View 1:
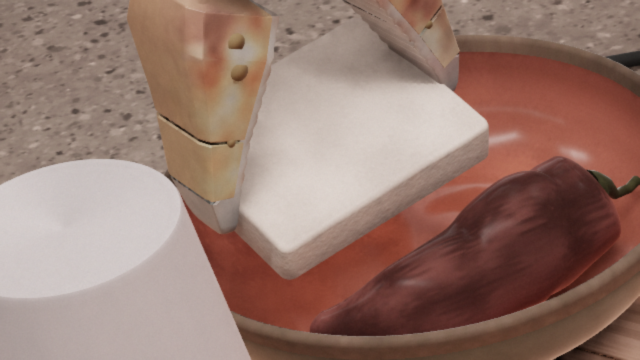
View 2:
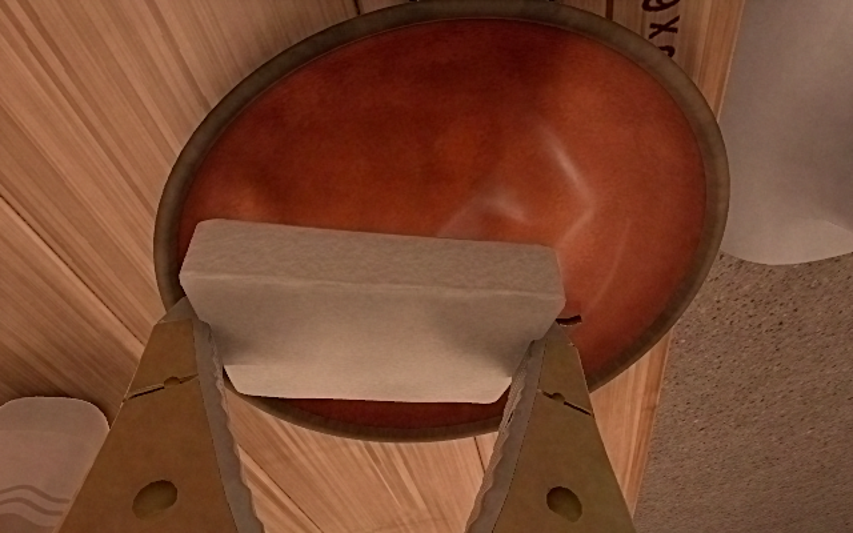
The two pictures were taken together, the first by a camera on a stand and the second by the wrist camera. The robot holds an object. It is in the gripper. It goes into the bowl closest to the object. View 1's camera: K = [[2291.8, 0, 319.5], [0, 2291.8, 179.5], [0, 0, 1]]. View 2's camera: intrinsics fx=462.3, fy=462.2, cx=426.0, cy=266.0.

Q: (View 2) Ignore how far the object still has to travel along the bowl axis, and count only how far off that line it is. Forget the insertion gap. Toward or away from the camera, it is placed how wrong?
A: Too much toward the camera

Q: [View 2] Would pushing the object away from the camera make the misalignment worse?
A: No

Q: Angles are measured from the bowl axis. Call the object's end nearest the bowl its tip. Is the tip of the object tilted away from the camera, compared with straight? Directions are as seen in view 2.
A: No

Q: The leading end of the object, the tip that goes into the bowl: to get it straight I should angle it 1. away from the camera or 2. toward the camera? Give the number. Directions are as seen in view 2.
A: 1

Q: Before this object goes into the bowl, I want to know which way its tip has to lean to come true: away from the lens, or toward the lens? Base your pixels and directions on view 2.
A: Away from the lens

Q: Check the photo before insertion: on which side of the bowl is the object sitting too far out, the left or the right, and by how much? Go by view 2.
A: The left, 26 mm

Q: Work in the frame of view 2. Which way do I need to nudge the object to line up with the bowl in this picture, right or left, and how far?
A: Right, 26 mm

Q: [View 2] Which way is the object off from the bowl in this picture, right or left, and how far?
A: Left, 26 mm

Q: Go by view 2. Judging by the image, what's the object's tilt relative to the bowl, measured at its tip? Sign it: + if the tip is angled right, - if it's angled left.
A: 8°

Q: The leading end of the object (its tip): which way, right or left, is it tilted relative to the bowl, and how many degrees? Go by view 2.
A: Right, 8°
